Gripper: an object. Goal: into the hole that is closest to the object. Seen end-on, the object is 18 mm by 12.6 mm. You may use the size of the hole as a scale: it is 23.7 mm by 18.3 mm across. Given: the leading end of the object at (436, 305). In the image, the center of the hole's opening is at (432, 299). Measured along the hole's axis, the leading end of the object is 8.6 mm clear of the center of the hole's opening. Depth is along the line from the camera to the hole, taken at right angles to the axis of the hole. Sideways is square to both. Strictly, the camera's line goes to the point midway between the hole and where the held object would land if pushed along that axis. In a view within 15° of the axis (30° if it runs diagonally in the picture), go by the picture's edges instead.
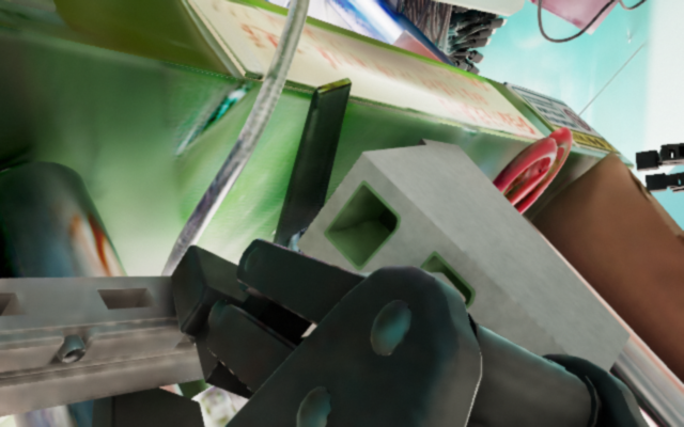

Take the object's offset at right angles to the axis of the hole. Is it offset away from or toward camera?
Toward

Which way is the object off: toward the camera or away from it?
Toward the camera, 4.9 mm.
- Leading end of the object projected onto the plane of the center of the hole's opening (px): (447, 298)

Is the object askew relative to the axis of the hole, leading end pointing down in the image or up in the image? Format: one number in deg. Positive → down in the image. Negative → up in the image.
10.6
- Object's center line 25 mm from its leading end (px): (396, 309)
